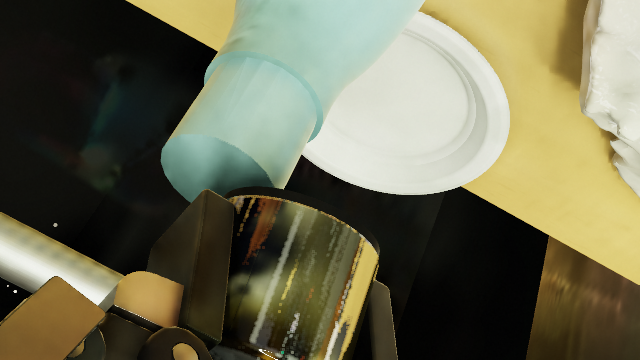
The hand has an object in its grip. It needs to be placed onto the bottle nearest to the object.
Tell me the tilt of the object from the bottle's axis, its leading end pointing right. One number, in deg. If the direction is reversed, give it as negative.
-5

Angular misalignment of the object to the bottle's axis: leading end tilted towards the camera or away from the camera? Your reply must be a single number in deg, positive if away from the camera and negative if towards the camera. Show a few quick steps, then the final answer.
Leading end at x=299, y=229
20 mm back along its center line: x=269, y=313
If it were straight, that would be at x=265, y=304
The difference has a component of 7.6 px away from the camera
At about 2.31 px/mm, that's 7.6 / 2.31 = 3.3 mm
Its back end leans asin(3.3 / 20) = 9° that way, so its leading end points towards the camera
So: -9

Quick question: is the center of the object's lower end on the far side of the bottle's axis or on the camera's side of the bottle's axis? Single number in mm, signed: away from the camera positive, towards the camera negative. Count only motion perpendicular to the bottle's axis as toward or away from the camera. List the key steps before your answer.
Leading end at x=299, y=229, bottle at x=217, y=180
Gap along the axis ≈ 17.8 mm
Pushed straight on, it lands at x=326, y=171
Its miss has a component of 58.0 px towards the camera
Scale that way ≈ 2.42 px/mm
Offset = 58.0 / 2.42 = 24.0 mm
So: -24.0
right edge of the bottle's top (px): x=273, y=209
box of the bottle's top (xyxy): [160, 135, 275, 221]
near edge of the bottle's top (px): x=231, y=145
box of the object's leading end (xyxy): [221, 184, 379, 268]
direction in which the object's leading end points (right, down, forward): [0.30, -0.83, 0.47]
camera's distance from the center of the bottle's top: 19.7 cm
